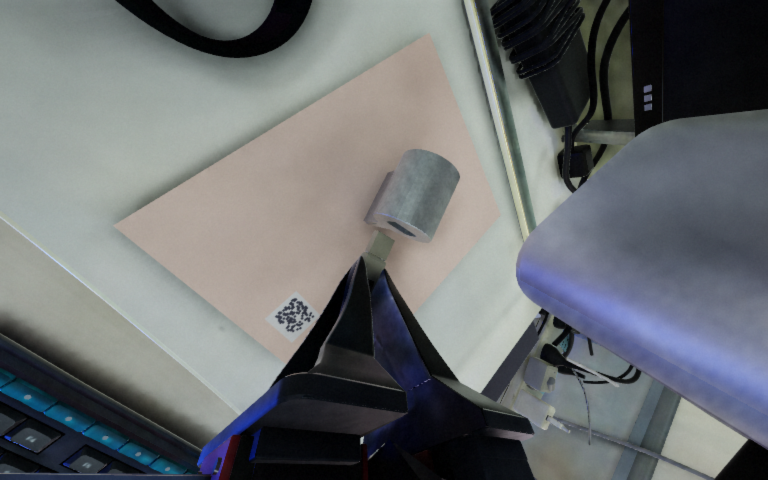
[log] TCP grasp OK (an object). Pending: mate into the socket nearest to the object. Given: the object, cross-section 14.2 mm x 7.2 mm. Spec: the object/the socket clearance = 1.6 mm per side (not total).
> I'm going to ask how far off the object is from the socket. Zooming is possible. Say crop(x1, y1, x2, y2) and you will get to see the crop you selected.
crop(330, 200, 430, 300)
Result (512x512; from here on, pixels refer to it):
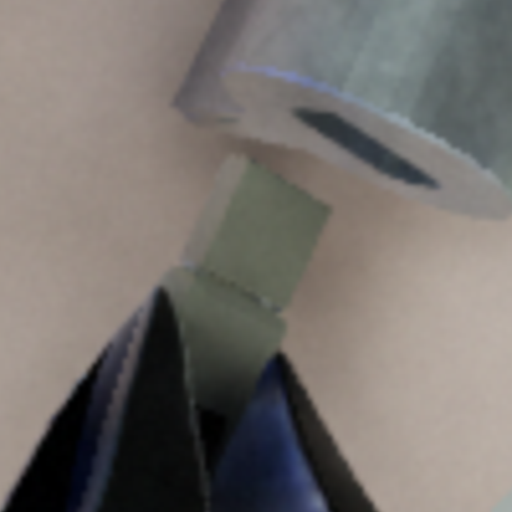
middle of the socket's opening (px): [365, 148]
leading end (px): [281, 181]
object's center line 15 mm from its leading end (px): [220, 314]
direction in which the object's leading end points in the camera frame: [0.41, -0.90, 0.14]
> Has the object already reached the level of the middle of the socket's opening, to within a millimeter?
no
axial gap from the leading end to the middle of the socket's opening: 0.0069 m
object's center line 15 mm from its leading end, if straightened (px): [217, 312]
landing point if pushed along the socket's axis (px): [309, 121]
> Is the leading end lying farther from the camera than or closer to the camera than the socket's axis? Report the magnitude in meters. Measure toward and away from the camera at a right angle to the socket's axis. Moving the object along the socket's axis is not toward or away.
Hard to tell from this view: somewhere between 0.0080 m closer and 0.0030 m farther. I'd look again from closer, or from another side.
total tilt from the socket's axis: 1.4 degrees
